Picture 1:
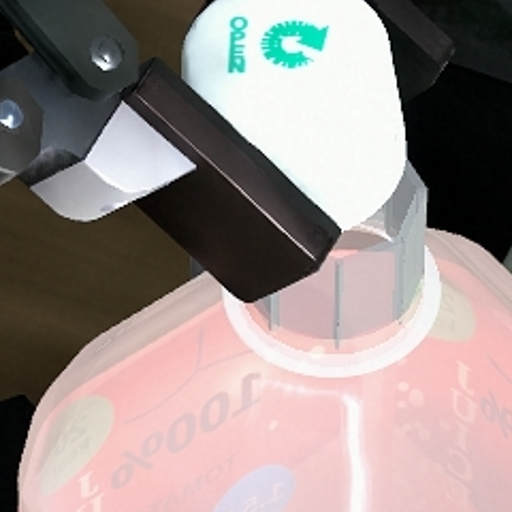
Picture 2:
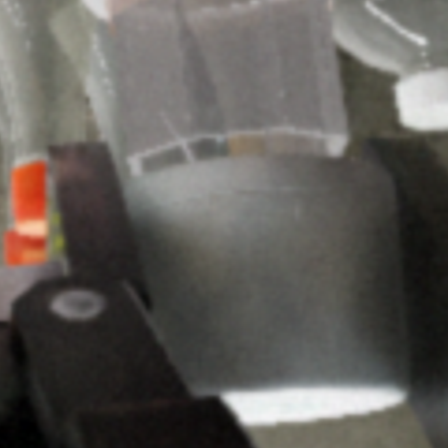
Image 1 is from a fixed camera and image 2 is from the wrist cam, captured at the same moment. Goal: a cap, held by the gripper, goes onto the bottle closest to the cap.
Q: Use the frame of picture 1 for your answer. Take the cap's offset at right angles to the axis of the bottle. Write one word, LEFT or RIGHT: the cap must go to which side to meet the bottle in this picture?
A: RIGHT

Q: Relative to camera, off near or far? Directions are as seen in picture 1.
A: Far

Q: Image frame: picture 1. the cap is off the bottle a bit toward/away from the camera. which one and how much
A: away, 2.2 mm

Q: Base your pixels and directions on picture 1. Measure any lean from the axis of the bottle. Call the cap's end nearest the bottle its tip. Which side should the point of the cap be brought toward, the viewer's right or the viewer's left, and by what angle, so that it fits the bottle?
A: The viewer's left, 3.8°

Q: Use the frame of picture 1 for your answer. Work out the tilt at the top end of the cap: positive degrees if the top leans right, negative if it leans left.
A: -3.8°

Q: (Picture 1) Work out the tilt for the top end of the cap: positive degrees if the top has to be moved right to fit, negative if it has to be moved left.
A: +3.8°
